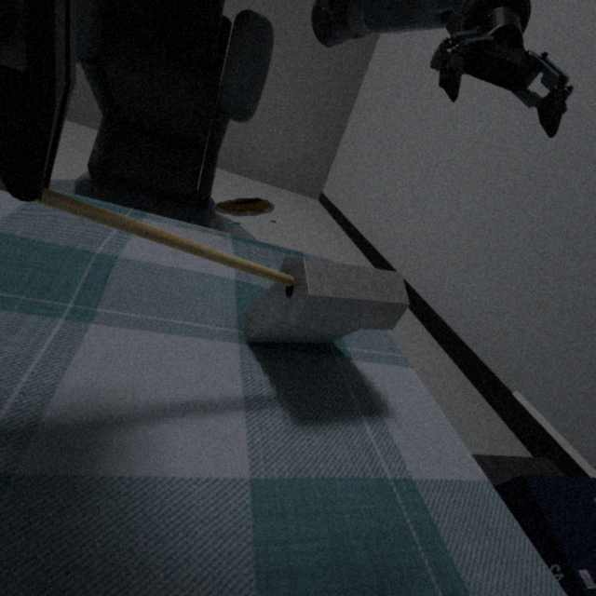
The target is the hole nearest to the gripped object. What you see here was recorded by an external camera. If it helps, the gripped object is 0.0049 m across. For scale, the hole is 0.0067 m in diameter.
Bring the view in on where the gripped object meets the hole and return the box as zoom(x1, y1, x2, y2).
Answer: zoom(210, 240, 310, 340)
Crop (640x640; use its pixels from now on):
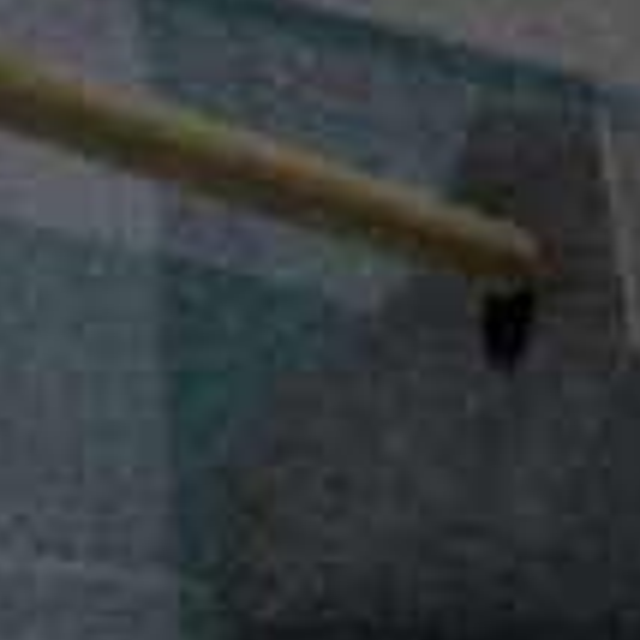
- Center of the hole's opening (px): [506, 317]
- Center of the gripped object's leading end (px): [519, 266]
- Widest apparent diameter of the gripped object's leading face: 69 px
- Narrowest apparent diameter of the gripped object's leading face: 35 px
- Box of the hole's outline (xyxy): [483, 271, 530, 364]
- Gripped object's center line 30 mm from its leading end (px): [134, 133]
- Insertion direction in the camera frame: [0.86, 0.07, 0.50]
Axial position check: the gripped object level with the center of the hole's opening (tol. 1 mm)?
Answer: Yes
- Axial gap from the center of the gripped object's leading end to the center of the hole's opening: 0 mm
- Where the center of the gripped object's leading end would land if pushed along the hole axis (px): [525, 267]
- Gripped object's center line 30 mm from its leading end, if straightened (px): [110, 220]
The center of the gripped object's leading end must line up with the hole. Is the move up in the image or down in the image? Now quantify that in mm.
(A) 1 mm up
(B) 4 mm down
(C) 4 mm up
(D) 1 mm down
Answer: B
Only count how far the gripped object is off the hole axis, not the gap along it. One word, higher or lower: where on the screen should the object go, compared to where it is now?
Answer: lower
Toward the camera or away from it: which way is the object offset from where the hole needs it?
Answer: Toward
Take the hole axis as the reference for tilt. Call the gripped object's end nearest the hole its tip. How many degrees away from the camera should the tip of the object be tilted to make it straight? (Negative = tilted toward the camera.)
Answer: -2°
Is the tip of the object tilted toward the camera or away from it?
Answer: away
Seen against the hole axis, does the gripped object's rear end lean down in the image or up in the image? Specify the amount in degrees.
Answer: Up, 11 degrees
